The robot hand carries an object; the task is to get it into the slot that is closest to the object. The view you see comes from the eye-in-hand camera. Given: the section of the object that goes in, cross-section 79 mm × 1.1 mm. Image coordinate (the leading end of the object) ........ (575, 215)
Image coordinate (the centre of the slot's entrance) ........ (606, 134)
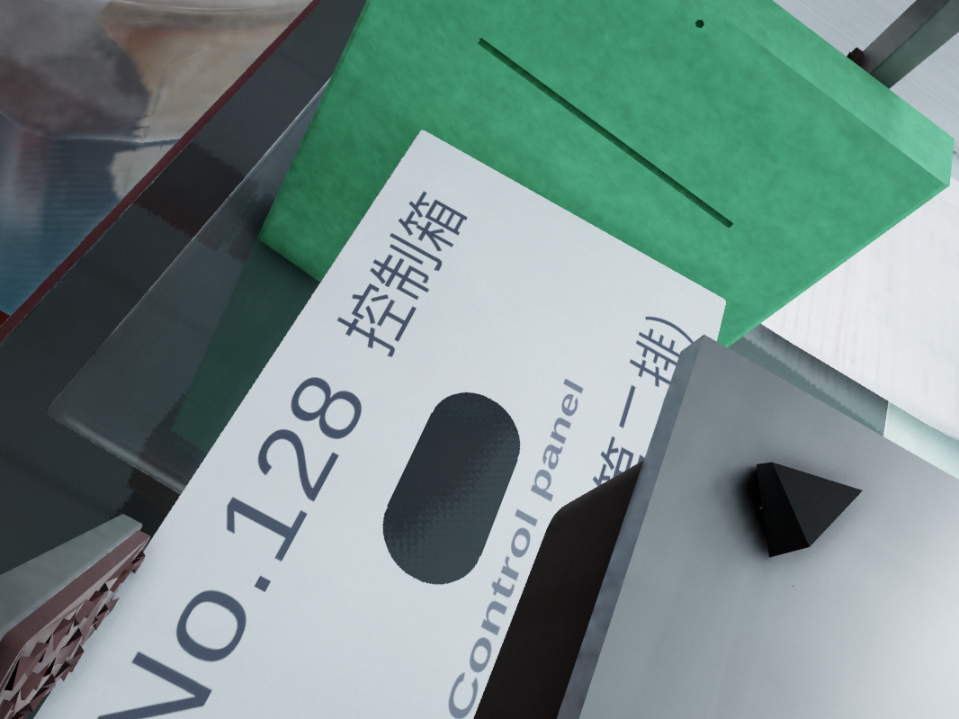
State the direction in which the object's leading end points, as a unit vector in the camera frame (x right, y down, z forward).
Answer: [0.35, -0.68, 0.64]
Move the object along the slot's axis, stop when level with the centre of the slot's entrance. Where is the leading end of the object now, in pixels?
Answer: (622, 129)
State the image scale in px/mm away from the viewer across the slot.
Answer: 3.2
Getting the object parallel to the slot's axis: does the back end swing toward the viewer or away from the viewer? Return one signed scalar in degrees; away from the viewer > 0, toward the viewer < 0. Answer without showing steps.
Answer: -1
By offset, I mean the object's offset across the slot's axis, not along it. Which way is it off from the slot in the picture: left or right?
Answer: Right
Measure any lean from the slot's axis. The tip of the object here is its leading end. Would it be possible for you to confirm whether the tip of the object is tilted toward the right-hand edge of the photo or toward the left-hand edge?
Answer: It is tilted toward the left-hand edge.
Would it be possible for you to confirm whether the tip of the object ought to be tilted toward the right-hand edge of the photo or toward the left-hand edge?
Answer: It ought to be tilted toward the right-hand edge.
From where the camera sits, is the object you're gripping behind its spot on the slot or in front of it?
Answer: In front
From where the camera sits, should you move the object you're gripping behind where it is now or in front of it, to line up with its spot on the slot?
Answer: Behind
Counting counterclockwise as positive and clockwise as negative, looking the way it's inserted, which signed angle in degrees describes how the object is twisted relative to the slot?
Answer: 5°
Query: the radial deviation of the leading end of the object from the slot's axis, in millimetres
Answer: 4.6
